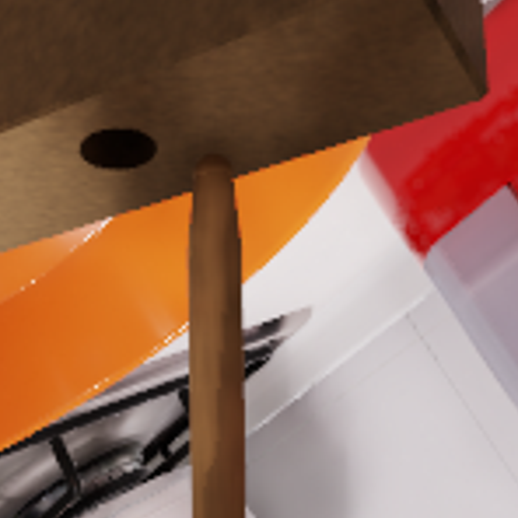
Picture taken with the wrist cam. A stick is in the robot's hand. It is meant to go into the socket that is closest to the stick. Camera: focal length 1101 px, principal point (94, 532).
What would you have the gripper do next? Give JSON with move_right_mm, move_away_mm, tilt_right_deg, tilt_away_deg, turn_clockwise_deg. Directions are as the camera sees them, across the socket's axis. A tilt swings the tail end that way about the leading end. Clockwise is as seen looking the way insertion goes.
{"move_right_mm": -8.6, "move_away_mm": 0.6, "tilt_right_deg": 0, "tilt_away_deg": -16, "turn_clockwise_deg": 0}
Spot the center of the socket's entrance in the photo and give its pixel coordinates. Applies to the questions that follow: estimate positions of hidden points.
(118, 149)
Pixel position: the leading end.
(213, 153)
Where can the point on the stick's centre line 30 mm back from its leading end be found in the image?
(218, 486)
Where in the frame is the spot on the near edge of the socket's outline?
(116, 128)
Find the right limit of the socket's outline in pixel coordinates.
(157, 148)
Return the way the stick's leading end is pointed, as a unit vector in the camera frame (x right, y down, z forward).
[-0.02, -1.00, -0.08]
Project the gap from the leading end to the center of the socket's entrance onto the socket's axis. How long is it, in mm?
1 mm
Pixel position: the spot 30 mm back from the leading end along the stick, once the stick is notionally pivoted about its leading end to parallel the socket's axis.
(219, 477)
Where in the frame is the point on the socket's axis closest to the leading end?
(118, 160)
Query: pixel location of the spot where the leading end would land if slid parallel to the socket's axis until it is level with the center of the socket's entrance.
(212, 142)
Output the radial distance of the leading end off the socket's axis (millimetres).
9 mm
